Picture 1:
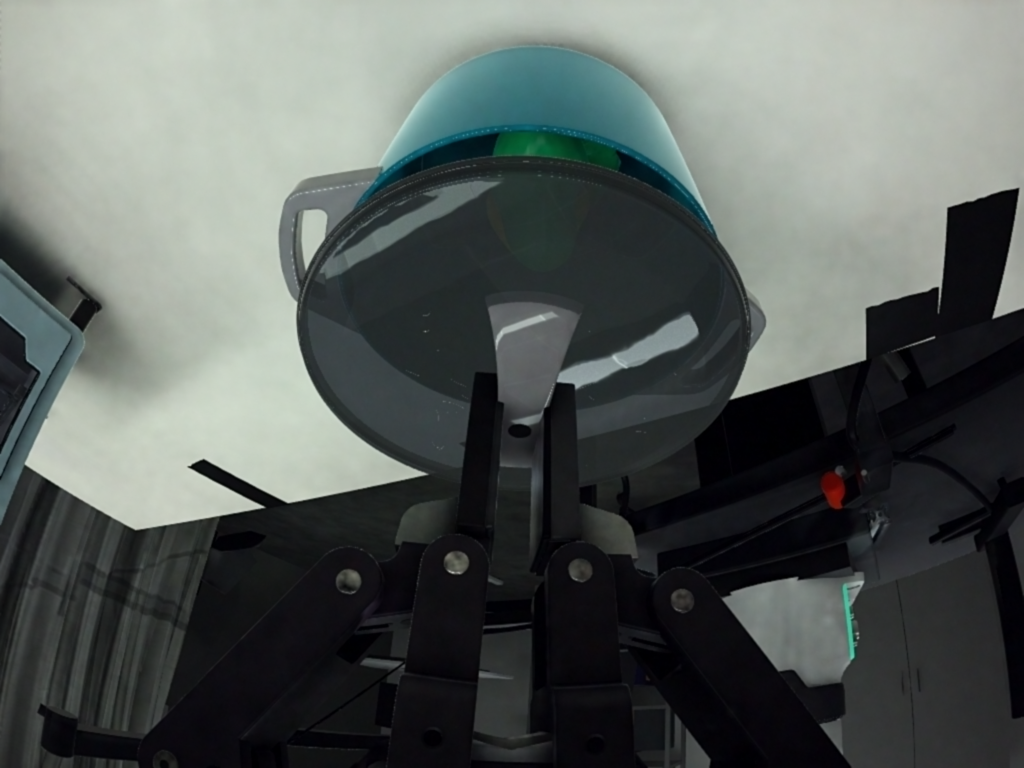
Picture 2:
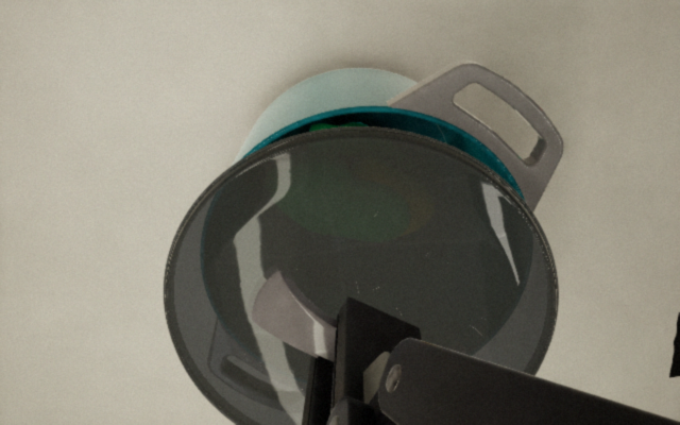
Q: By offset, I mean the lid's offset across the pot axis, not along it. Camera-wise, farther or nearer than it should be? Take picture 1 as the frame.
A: Nearer
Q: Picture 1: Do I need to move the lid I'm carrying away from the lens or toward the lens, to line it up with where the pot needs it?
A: I need to move it away from the lens.
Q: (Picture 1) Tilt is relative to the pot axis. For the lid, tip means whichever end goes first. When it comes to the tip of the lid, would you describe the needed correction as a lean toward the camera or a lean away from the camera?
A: Toward
